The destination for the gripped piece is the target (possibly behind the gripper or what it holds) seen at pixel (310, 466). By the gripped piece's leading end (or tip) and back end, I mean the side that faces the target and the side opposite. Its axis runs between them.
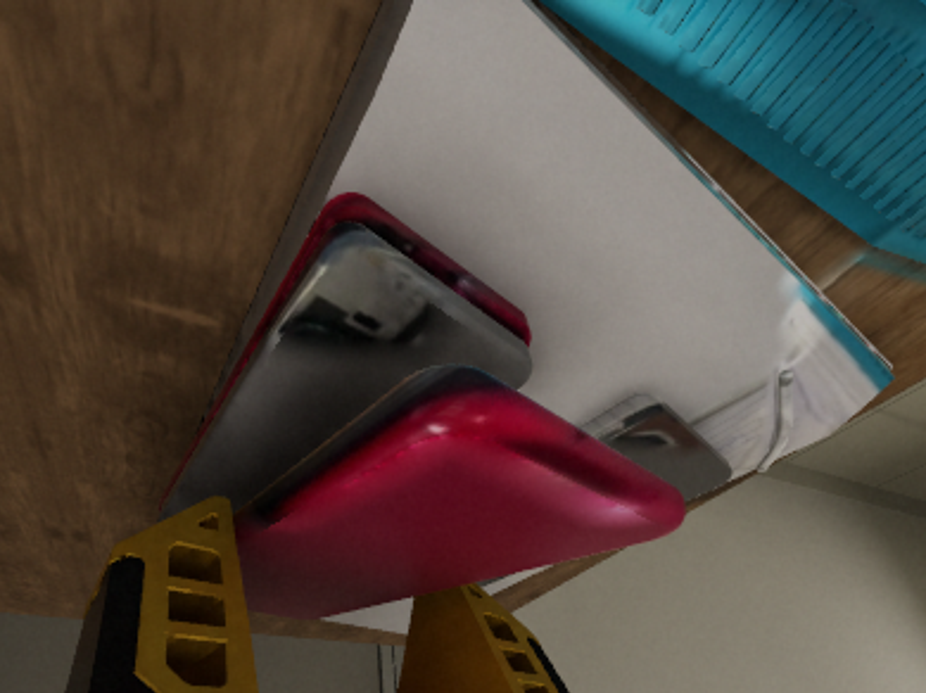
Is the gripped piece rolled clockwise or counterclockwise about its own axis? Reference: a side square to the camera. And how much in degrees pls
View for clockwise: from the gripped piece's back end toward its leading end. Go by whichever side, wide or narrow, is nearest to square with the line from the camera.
32° clockwise
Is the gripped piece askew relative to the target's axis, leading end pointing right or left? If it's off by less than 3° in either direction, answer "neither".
Right
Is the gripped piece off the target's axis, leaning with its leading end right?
Yes
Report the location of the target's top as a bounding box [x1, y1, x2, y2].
[155, 231, 545, 566]
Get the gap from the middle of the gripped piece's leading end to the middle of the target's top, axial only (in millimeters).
38
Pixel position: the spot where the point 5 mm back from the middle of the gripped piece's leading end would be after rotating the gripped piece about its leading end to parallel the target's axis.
(341, 559)
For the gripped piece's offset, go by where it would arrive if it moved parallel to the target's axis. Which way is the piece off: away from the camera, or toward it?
toward
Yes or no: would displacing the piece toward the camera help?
No
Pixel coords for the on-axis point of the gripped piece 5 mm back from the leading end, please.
(339, 560)
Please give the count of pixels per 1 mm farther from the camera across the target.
1.8
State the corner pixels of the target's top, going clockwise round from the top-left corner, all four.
(340, 231), (545, 372), (297, 566), (155, 529)
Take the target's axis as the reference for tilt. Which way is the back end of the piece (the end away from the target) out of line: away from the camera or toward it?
Away from the camera
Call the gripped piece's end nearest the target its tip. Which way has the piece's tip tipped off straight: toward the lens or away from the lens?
Toward the lens, by 10°.
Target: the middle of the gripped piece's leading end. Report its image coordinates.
(341, 544)
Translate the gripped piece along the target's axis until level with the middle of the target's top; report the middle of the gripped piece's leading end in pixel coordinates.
(338, 443)
